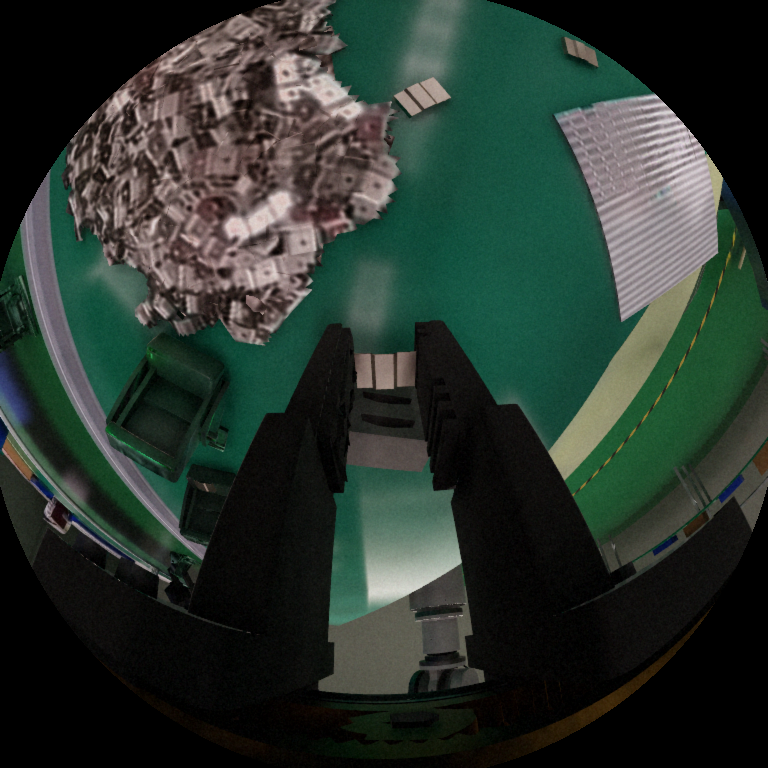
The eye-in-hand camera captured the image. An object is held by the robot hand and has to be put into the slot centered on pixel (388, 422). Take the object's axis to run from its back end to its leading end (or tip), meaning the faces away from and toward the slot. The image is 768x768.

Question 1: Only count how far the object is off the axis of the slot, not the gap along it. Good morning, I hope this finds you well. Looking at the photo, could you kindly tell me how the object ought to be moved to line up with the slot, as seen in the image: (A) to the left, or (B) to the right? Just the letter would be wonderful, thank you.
B
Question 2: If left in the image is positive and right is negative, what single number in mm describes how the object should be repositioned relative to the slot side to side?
-3.3 mm
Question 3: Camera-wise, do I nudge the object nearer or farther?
farther
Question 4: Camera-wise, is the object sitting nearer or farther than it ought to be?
nearer
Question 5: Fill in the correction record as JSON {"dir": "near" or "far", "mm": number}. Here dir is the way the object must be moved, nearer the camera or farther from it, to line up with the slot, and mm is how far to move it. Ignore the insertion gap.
{"dir": "far", "mm": 7.0}
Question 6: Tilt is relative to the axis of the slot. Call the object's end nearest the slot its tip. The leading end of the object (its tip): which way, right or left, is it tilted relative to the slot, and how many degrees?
Right, 14°
